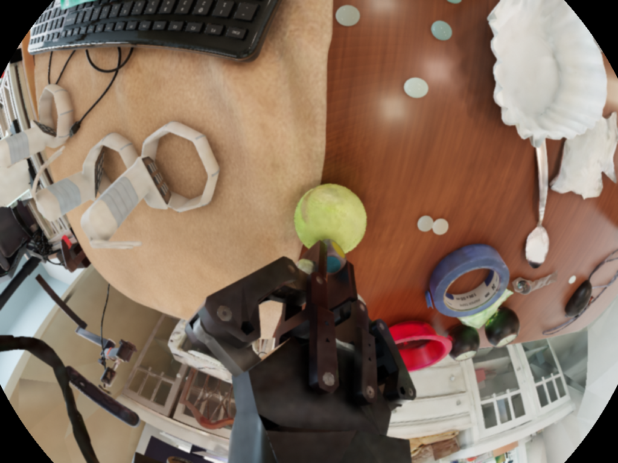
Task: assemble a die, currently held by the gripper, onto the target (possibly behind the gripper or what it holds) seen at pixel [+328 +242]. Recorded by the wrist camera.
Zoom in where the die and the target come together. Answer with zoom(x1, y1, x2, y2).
zoom(270, 210, 370, 310)
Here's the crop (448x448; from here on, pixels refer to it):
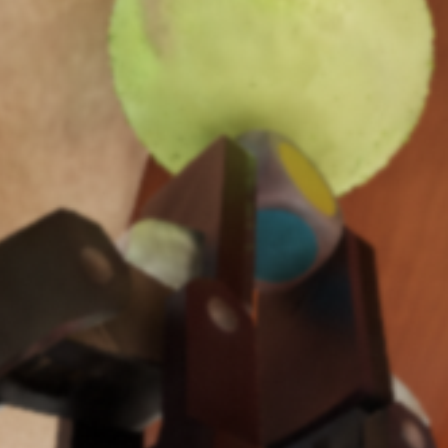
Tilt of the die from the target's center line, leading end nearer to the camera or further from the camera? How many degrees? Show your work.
If it were straight, the die would be seen about 39° from end-on
It's seen about 34° from end-on
Its rear end leans 39 - 34 = 5° nearer to the camera, so its leading end points further from the camera
Answer: 5° further
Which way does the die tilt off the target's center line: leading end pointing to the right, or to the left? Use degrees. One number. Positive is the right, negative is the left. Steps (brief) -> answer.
Leading end at (260, 178)
10 mm back along its center line: (263, 212)
If it were straight, that would be at (257, 216)
The difference has a component of 5.5 px to the right
At about 5.97 px/mm, that's 5.5 / 5.97 = 0.9 mm
Its rear end leans asin(0.9 / 10) = 5° that way, so its leading end points to the left
Answer: -5
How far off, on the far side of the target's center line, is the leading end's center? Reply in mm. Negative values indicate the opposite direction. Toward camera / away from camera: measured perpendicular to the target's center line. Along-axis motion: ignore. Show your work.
Leading end at (260, 178), target at (260, 146)
Gap along the axis ≈ 3.1 mm
Pushed straight on, it lands at (261, 167)
Its miss has a component of 20.9 px further from the camera
Scale that way ≈ 4.46 px/mm
Offset = 20.9 / 4.46 = 4.7 mm
Answer: 4.7
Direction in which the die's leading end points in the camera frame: [0.02, -0.50, 0.87]
